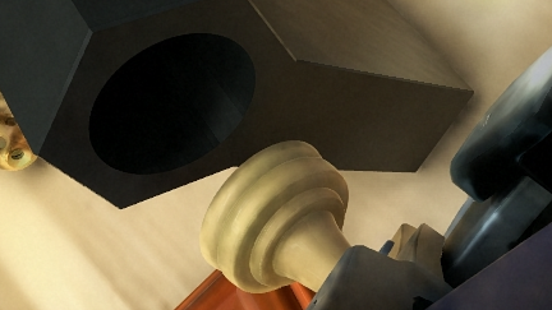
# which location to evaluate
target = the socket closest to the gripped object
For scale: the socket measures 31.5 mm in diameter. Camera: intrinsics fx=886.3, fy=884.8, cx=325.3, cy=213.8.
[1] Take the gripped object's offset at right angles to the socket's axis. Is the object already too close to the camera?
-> No
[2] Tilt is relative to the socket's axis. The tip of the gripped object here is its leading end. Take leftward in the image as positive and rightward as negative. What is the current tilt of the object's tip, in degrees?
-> 11°
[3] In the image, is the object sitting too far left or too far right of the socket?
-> Right
